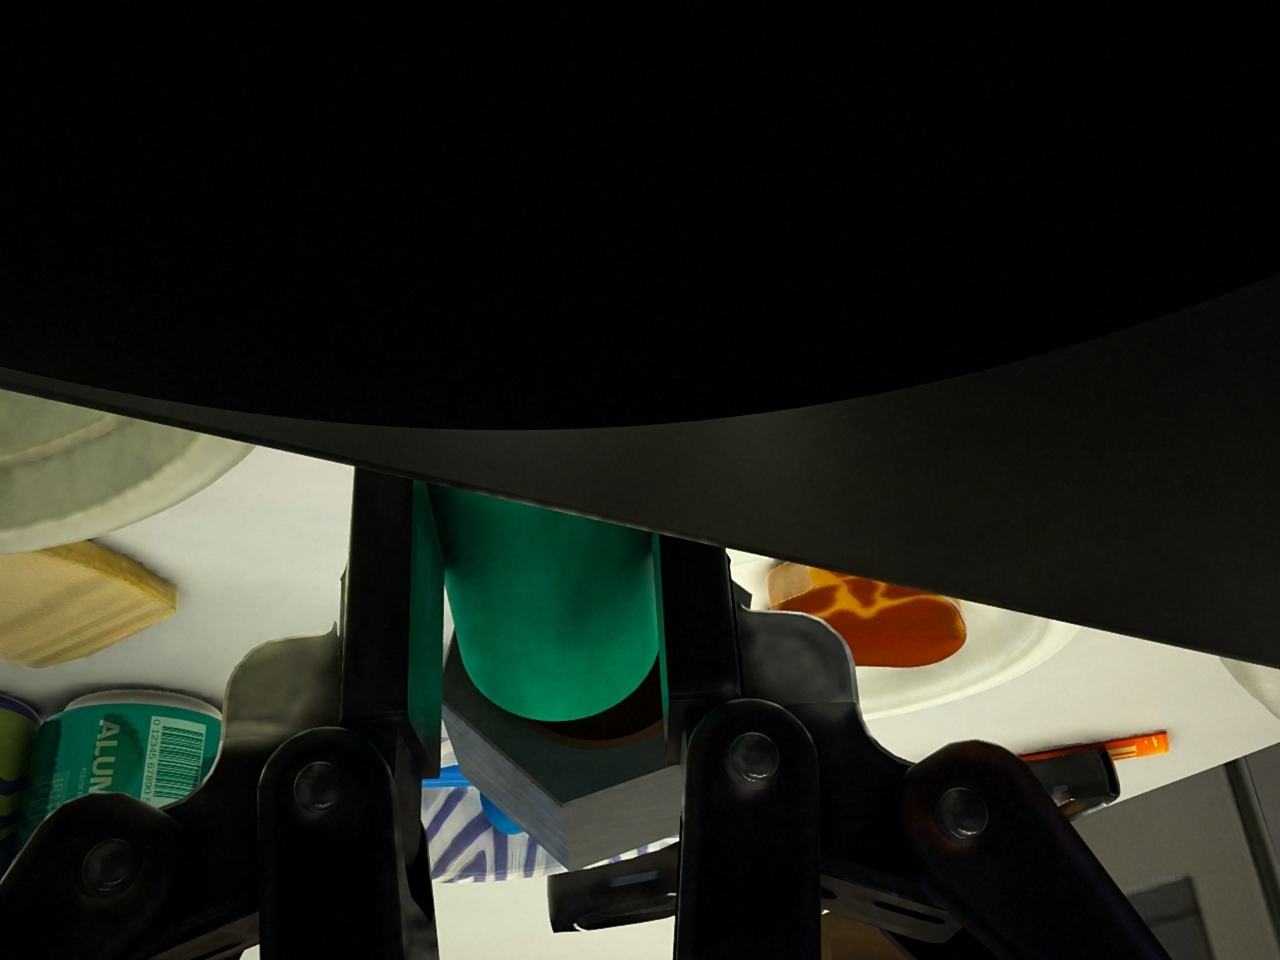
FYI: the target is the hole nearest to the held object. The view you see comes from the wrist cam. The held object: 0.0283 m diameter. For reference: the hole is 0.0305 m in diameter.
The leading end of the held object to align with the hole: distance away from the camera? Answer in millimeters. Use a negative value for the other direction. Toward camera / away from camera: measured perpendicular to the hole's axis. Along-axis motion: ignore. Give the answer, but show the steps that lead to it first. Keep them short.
Leading end at (560, 633), hole at (597, 642)
Gap along the axis ≈ 12.3 mm
Pushed straight in, it lands at (563, 666)
Its miss has a component of 21.5 px nearer to the camera
Scale that way ≈ 6.21 px/mm
Offset = 21.5 / 6.21 = 3.5 mm
So: +3.5

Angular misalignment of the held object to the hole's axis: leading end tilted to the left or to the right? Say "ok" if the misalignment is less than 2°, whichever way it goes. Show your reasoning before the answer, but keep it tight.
Leading end at (560, 633)
20 mm back along its center line: (550, 548)
If it were straight, that would be at (554, 571)
The difference has a component of 3.1 px to the left
At about 7.84 px/mm, that's 3.1 / 7.84 = 0.4 mm
Its rear end leans asin(0.4 / 20) = 1° that way, so its leading end points to the right
So: ok

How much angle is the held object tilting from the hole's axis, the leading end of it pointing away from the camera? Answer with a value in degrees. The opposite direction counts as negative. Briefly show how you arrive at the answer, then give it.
Leading end at (560, 633)
20 mm back along its center line: (550, 548)
If it were straight, that would be at (554, 571)
The difference has a component of 24.1 px further from the camera
At about 7.0 px/mm, that's 24.1 / 7.0 = 3.4 mm
Its rear end leans asin(3.4 / 20) = 10° that way, so its leading end points nearer to the camera
So: -10

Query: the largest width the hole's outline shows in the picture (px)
202

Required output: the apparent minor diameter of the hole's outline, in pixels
186

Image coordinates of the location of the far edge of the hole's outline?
(591, 552)

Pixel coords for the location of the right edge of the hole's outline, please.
(697, 636)

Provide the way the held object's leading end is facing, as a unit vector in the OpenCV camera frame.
[0.02, 0.64, 0.76]

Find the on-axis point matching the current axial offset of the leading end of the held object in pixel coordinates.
(596, 609)

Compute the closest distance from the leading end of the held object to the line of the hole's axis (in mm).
6.3

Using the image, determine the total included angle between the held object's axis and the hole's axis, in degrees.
10
